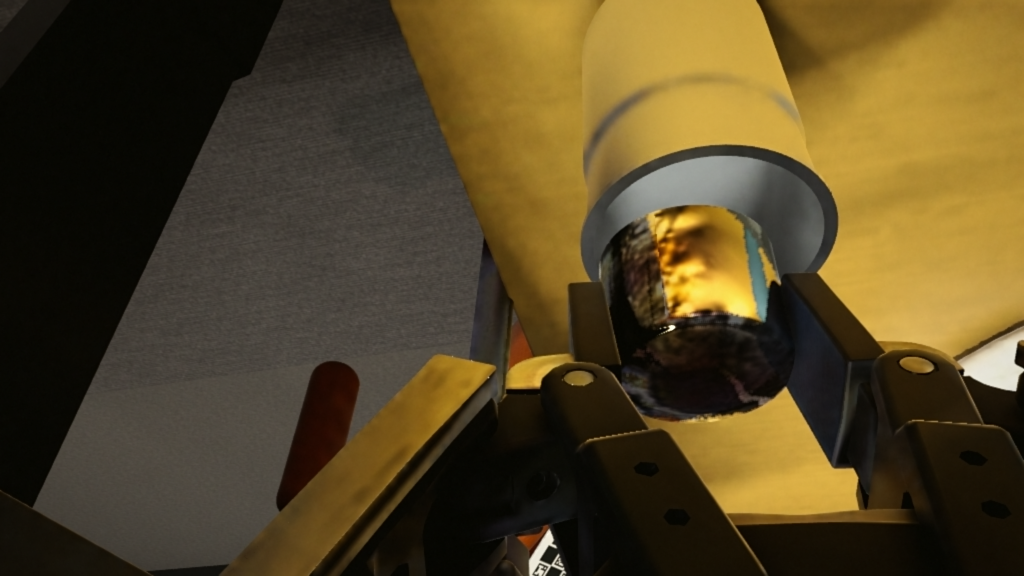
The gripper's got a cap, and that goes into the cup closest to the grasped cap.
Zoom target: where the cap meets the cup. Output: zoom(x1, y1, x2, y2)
zoom(400, 20, 850, 470)
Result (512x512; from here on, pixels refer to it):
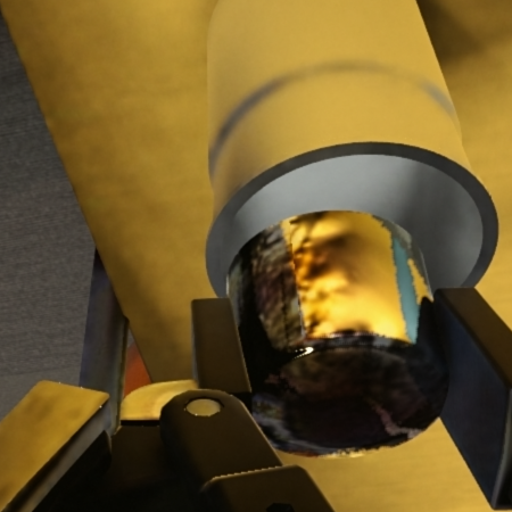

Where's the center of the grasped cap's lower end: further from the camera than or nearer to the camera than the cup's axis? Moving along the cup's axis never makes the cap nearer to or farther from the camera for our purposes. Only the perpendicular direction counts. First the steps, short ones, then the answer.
Leading end at [323, 276], cup at [348, 251]
Gap along the axis ≈ 9.4 mm
Pushed straight in, it lands at [318, 242]
Its miss has a component of 14.1 px nearer to the camera
Scale that way ≈ 3.49 px/mm
Offset = 14.1 / 3.49 = 4.0 mm
Answer: nearer

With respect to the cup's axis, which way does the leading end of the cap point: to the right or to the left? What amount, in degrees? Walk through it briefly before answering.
Leading end at [323, 276]
30 mm back along its center line: [340, 405]
If it were straight, that would be at [341, 402]
The difference has a component of 1.8 px to the left
At about 5.91 px/mm, that's 1.8 / 5.91 = 0.3 mm
Its rear end leans asin(0.3 / 30) = 1° that way, so its leading end points to the right
Answer: right, 1°

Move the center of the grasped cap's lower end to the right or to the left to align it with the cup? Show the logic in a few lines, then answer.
Leading end at [323, 276], cup at [348, 251]
Gap along the axis ≈ 9.4 mm
Pushed straight in, it lands at [318, 242]
Its miss has a component of 27.6 px to the left
Scale that way ≈ 5.09 px/mm
Offset = 27.6 / 5.09 = 5.4 mm
Answer: right

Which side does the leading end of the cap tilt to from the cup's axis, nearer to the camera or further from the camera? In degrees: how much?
nearer, 1°

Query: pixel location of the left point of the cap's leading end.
[228, 291]

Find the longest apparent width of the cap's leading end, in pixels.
198 px

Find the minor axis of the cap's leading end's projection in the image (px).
128 px

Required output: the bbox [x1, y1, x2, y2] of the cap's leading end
[226, 206, 423, 336]

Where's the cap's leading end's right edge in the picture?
[423, 261]

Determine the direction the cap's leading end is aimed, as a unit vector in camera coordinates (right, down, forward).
[0.04, -0.76, 0.65]
